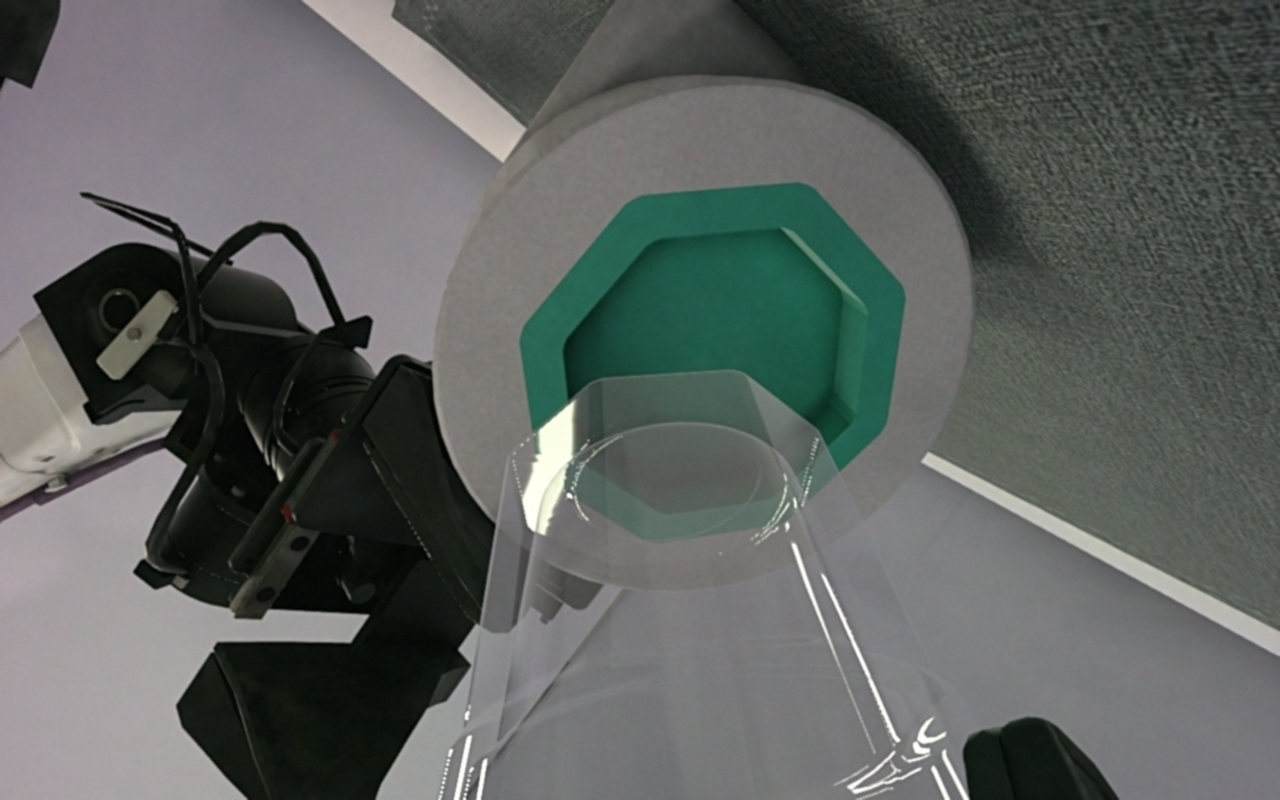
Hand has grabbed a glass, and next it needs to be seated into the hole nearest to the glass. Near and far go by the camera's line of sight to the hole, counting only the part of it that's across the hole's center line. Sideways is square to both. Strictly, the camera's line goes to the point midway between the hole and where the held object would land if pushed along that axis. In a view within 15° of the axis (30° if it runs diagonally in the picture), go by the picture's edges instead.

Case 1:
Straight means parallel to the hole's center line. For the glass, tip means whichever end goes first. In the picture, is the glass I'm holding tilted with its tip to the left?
No

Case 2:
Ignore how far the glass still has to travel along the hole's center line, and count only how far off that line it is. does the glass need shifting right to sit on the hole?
yes

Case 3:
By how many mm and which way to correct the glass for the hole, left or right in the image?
20.1 mm right

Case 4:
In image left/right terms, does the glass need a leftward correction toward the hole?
No

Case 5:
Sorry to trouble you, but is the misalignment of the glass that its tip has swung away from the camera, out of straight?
No

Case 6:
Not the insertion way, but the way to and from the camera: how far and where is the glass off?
6.2 mm too far from the camera
